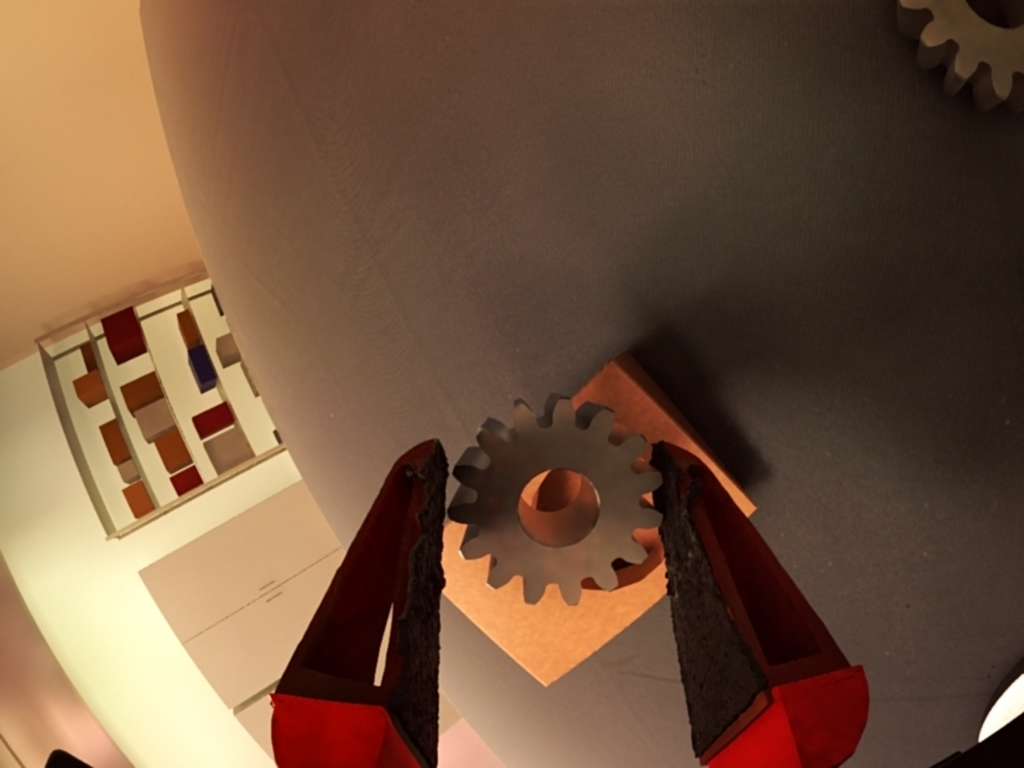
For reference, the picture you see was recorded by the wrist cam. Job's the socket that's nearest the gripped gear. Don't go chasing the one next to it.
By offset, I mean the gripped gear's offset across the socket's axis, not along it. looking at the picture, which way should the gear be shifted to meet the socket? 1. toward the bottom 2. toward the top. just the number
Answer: 1
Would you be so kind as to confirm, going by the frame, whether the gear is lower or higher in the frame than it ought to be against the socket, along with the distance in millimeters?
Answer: Higher, 16.6 mm
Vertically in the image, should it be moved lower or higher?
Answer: Lower
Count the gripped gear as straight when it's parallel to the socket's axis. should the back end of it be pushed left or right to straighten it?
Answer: left
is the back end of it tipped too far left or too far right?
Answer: right
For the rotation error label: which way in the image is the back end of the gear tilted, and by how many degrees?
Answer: Right, 10°
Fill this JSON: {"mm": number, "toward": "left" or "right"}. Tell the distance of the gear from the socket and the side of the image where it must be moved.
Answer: {"mm": 13.2, "toward": "right"}
